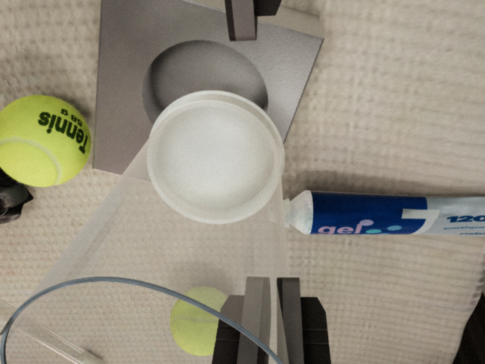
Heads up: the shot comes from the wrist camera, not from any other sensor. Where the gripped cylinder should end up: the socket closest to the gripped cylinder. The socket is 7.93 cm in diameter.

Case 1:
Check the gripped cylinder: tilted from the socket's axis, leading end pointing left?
no
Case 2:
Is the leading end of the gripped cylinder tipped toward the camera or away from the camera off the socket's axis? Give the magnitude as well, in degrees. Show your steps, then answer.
Leading end at (216, 156)
50 mm back along its center line: (201, 198)
If it were straight, that would be at (204, 216)
The difference has a component of 15.2 px toward the camera
At about 1.58 px/mm, that's 15.2 / 1.58 = 9.6 mm
Its rear end leans asin(9.6 / 50) = 11° that way, so its leading end points away from the camera
Answer: 11 degrees away
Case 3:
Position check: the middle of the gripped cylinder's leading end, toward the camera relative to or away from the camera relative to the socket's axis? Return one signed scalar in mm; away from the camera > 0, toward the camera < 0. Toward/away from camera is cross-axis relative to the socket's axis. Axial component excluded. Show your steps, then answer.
Leading end at (216, 156), socket at (204, 102)
Gap along the axis ≈ 42.5 mm
Pushed straight in, it lands at (223, 119)
Its miss has a component of 11.6 px away from the camera
Scale that way ≈ 1.38 px/mm
Offset = 11.6 / 1.38 = 8.4 mm
Answer: 8.4
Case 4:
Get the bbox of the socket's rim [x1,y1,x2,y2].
[142, 39, 268, 154]
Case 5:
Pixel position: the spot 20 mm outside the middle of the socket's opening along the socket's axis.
(200, 118)
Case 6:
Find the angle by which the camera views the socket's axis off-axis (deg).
29
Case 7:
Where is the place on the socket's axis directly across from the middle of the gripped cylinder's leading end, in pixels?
(194, 138)
